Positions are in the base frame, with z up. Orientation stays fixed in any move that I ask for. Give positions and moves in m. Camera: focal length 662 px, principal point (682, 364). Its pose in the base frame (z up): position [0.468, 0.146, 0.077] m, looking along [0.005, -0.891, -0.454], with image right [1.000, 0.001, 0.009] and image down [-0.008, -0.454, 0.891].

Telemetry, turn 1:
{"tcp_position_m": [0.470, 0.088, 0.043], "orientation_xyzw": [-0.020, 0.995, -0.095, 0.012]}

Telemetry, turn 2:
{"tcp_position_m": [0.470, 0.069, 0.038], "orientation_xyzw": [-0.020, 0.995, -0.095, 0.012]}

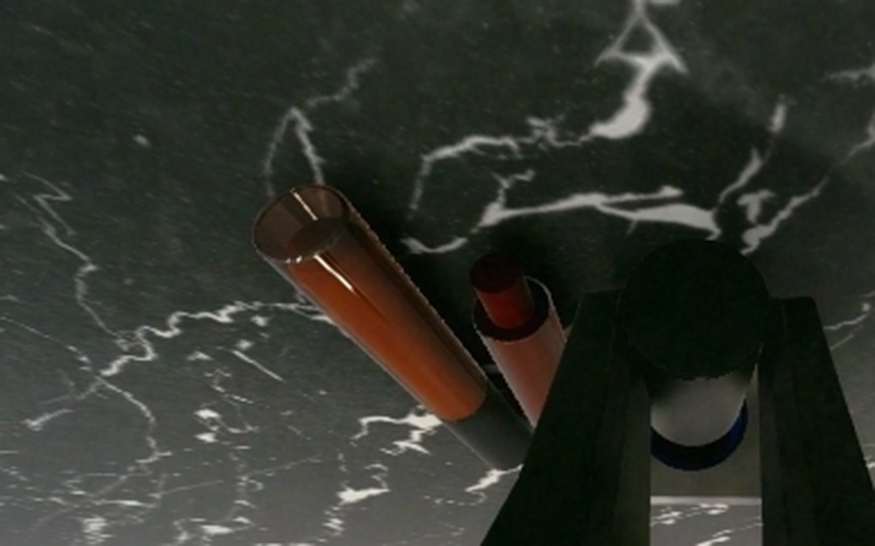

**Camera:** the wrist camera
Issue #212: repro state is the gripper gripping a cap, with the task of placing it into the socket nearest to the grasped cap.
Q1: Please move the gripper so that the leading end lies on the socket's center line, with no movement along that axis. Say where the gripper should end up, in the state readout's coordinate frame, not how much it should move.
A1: [0.470, 0.069, 0.038]

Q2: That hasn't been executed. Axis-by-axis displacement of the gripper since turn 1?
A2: [0.000, -0.019, -0.005]

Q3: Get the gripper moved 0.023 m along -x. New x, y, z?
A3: [0.447, 0.069, 0.038]
